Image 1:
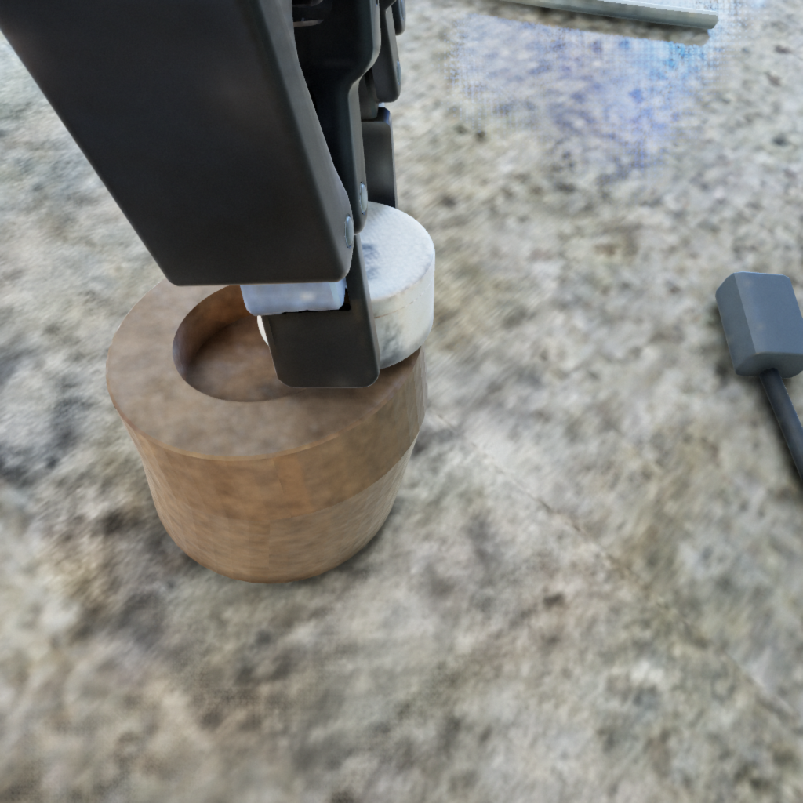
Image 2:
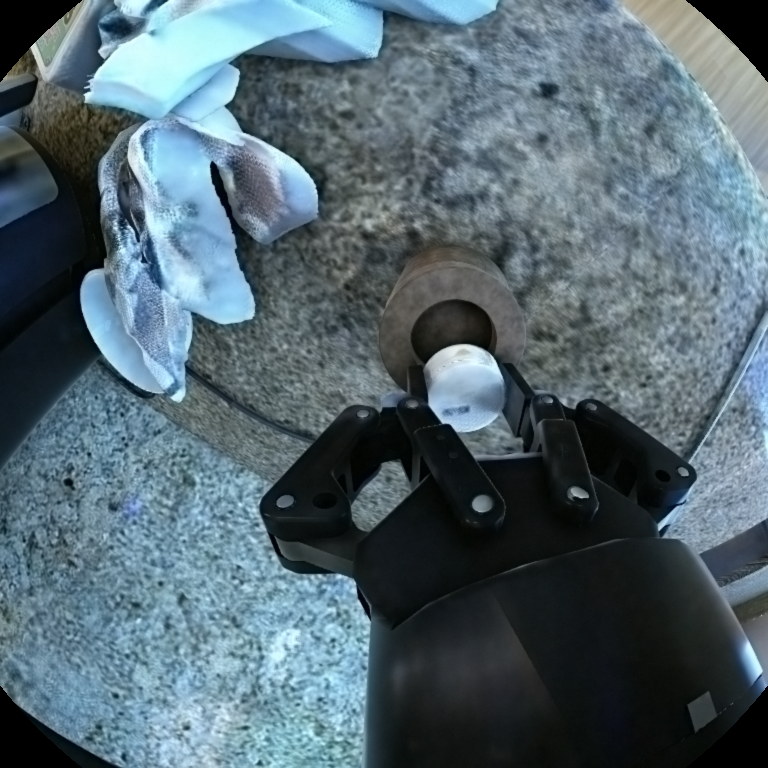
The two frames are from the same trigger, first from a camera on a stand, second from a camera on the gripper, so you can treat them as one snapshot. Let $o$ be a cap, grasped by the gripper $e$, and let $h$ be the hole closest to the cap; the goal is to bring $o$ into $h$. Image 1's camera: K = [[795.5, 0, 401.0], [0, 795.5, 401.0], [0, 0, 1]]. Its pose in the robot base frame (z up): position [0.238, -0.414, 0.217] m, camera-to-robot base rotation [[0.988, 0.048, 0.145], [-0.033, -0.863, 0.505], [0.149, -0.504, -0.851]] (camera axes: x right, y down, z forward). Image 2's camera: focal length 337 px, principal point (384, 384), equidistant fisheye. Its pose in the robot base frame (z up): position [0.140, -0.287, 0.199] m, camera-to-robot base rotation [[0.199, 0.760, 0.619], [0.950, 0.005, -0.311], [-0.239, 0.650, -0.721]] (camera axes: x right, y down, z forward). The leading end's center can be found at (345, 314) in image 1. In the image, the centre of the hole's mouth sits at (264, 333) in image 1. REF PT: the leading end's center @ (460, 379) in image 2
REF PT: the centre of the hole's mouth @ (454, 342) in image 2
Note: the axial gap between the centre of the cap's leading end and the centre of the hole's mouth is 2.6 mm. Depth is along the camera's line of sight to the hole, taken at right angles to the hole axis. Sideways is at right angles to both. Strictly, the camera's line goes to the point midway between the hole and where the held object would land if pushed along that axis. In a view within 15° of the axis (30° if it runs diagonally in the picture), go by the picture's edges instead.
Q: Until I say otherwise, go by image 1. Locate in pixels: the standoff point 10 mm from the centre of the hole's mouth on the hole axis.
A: (255, 301)
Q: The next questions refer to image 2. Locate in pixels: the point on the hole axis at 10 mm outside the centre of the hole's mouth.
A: (456, 349)
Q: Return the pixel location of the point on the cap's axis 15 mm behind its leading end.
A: (465, 396)
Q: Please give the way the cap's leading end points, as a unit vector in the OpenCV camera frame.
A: [0.03, -0.55, 0.84]
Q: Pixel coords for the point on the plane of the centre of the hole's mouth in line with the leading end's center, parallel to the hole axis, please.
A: (459, 377)
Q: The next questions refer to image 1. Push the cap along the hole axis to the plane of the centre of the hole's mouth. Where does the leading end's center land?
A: (347, 322)
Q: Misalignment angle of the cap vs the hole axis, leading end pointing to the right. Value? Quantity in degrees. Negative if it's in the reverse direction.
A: -6
